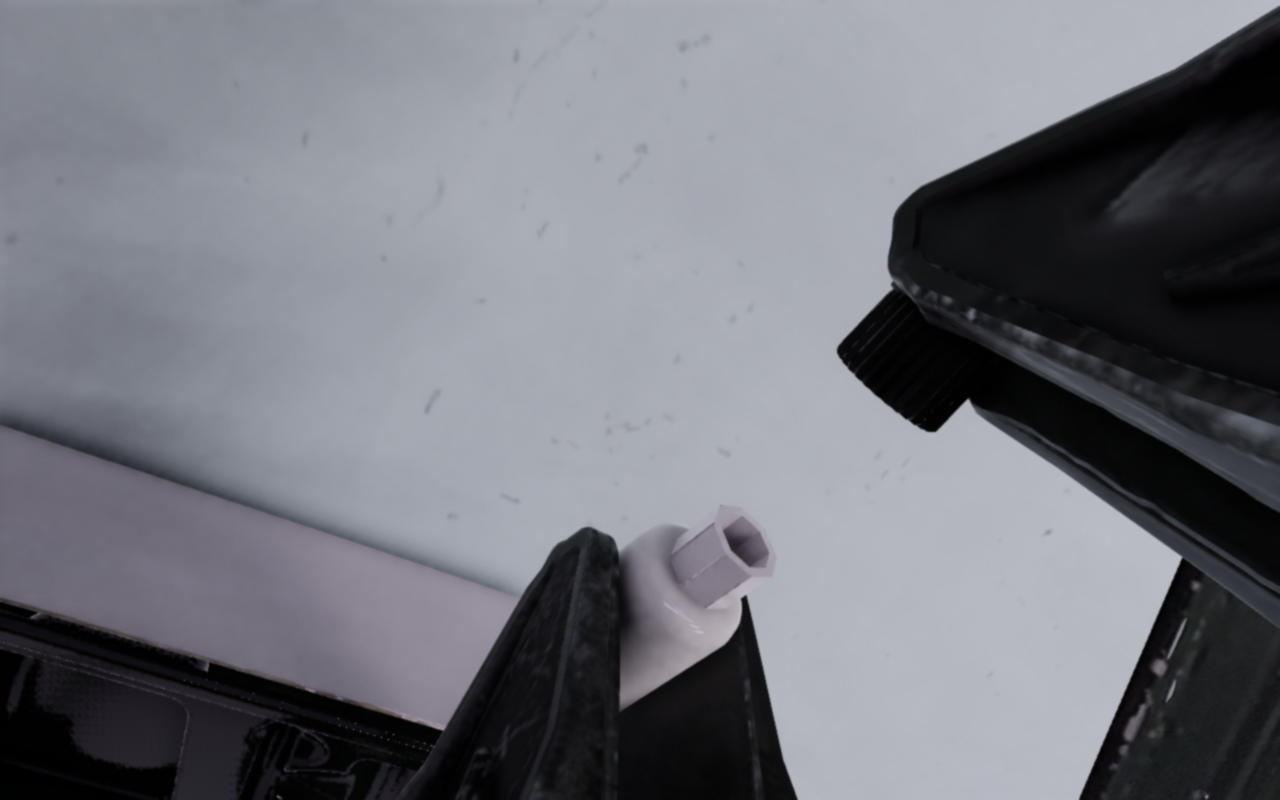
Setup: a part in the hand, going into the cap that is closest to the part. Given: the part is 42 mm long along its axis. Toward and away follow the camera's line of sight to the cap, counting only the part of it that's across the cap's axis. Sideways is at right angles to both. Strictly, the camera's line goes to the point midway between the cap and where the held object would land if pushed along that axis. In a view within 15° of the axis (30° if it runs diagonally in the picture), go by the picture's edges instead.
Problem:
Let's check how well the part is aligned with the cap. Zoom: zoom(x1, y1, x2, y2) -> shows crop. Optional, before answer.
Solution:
zoom(530, 290, 1030, 790)
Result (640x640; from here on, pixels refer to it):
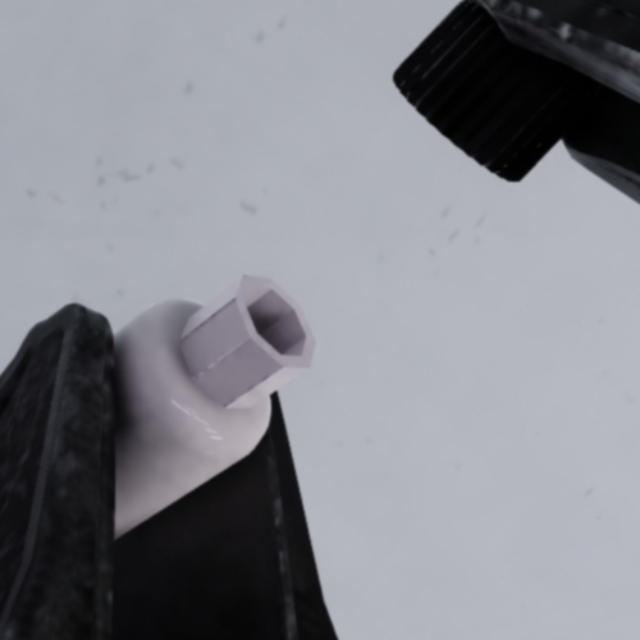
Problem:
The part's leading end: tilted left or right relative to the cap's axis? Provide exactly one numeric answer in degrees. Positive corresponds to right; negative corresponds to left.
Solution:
+8
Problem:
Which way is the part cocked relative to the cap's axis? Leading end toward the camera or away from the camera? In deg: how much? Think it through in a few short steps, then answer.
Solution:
Leading end at (276, 320)
20 mm back along its center line: (161, 405)
If it were straight, that would be at (165, 436)
The difference has a component of 14.8 px away from the camera
At about 4.53 px/mm, that's 14.8 / 4.53 = 3.3 mm
Its rear end leans asin(3.3 / 20) = 9° that way, so its leading end points toward the camera
So: 9° toward
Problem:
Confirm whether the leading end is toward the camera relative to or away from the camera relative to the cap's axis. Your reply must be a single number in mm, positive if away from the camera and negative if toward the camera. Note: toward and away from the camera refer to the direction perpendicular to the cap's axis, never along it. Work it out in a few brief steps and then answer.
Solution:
Leading end at (276, 320), cap at (452, 128)
Gap along the axis ≈ 27.7 mm
Pushed straight in, it lands at (456, 132)
Its miss has a component of 0.4 px toward the camera
Scale that way ≈ 1.39 px/mm
Offset = 0.4 / 1.39 = 0.3 mm
So: -0.3
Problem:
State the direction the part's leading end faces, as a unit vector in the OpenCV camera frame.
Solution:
[0.61, -0.60, -0.52]
